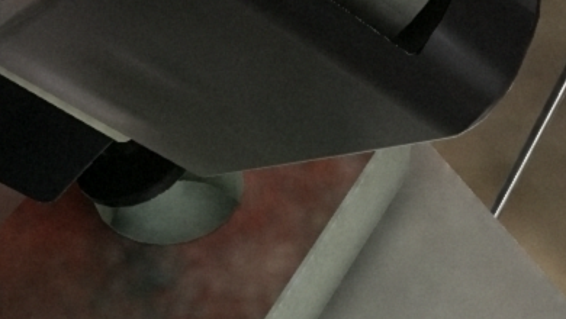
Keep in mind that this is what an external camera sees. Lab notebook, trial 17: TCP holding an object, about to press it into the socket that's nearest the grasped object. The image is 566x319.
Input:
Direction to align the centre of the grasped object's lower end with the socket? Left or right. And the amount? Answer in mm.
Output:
3.6 mm right
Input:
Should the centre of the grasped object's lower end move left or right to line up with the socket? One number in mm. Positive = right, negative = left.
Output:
3.6
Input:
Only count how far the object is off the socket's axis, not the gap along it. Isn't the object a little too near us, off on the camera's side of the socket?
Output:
No
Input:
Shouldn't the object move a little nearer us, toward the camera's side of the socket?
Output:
Yes
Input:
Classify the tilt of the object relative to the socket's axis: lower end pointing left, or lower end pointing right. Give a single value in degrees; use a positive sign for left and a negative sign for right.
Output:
-18
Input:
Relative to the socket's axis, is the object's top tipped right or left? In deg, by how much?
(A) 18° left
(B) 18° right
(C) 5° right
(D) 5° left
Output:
A
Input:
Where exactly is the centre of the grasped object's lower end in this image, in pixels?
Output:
(140, 160)
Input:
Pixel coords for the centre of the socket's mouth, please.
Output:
(169, 185)
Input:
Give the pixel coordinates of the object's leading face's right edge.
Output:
(199, 135)
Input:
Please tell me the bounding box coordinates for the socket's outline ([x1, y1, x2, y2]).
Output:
[93, 131, 243, 244]
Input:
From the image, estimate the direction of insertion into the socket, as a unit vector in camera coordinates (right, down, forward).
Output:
[-0.08, 0.60, 0.79]
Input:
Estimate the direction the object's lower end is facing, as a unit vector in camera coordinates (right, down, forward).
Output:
[0.24, 0.58, 0.78]
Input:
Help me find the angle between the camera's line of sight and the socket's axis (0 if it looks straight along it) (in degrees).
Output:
41
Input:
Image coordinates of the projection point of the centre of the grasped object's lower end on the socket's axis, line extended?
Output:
(166, 170)
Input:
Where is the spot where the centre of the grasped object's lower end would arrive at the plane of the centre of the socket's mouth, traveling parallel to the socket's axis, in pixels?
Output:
(143, 175)
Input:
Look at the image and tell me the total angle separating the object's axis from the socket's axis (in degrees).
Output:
19
